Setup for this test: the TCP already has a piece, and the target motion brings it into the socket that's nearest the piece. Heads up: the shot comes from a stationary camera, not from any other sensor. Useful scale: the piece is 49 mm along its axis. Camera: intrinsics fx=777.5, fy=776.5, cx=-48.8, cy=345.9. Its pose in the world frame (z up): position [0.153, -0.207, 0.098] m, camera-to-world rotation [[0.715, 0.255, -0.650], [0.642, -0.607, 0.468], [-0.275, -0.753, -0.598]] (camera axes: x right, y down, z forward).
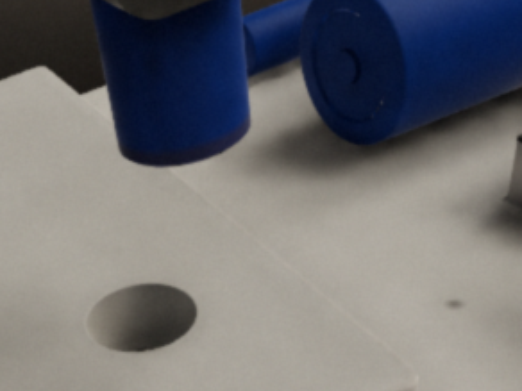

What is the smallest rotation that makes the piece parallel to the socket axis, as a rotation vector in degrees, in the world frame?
[-1, 2, 0]

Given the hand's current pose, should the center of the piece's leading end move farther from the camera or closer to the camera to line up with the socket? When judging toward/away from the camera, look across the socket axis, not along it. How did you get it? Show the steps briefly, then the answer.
Bottom at (183, 136), socket at (139, 315)
Gap along the axis ≈ 30.1 mm
Pushed straight in, it lands at (202, 319)
Its miss has a component of 12.4 px closer to the camera
Scale that way ≈ 4.05 px/mm
Offset = 12.4 / 4.05 = 3.1 mm
Answer: farther

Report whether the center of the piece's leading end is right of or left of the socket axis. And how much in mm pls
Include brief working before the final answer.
Bottom at (183, 136), socket at (139, 315)
Gap along the axis ≈ 30.1 mm
Pushed straight in, it lands at (202, 319)
Its miss has a component of 61.8 px right
Scale that way ≈ 6.77 px/mm
Offset = 61.8 / 6.77 = 9.1 mm
Answer: right, 9.1 mm

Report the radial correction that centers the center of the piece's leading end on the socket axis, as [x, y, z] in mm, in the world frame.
[-9.3, -2.6, 0.0]

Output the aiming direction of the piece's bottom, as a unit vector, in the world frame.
[0.03, 0.01, -1.00]

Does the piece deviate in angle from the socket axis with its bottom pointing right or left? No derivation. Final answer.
right

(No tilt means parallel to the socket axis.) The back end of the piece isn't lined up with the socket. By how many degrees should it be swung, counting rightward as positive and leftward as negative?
+2°

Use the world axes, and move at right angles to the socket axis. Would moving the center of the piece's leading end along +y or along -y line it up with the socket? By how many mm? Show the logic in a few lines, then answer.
Move right ≈ -9.1 mm, along [0.83, 0.56, 0.00]
Move farther from the camera ≈ 3.1 mm, along [-0.56, 0.83, 0.00]
y: -9.1 × 0.56 + 3.1 × 0.83 = -2.5 mm
Answer: -y, 2.5 mm

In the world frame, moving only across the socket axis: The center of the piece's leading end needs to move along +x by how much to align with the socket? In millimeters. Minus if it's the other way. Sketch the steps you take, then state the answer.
Move right ≈ -9.1 mm, along [0.83, 0.56, 0.00]
Move farther from the camera ≈ 3.1 mm, along [-0.56, 0.83, 0.00]
x: -9.1 × 0.83 + 3.1 × -0.56 = -9.3 mm
Answer: -9.3
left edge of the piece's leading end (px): (119, 151)
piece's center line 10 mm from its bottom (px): (172, 60)
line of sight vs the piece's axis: 64°
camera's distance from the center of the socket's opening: 12.5 cm
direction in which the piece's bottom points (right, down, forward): [0.30, 0.75, 0.58]
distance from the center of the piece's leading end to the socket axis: 9.6 mm
